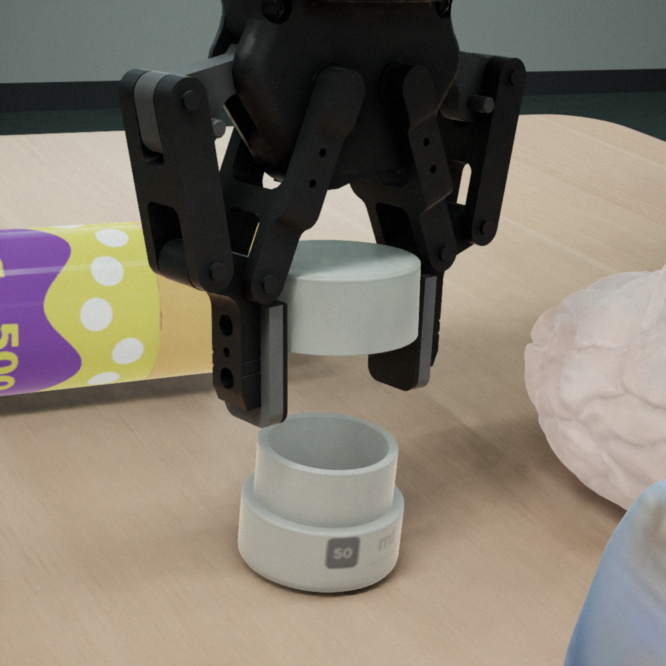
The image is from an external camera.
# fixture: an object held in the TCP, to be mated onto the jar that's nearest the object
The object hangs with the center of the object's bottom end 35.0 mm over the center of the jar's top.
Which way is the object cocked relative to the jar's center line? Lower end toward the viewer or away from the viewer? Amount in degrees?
Toward, 5.6°

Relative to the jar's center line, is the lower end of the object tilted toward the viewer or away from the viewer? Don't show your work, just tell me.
Toward

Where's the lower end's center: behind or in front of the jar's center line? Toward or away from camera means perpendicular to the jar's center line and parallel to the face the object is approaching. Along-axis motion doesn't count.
Behind

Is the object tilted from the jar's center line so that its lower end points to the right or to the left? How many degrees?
Right, 3.9°

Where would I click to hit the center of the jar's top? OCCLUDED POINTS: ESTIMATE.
(328, 441)

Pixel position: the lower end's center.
(330, 331)

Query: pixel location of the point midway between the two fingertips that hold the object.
(329, 389)

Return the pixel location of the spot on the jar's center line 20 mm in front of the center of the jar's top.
(333, 382)

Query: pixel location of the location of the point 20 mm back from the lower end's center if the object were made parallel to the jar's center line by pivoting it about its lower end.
(336, 269)

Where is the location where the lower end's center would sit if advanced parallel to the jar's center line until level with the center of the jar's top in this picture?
(320, 434)

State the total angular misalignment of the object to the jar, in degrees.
6.8°
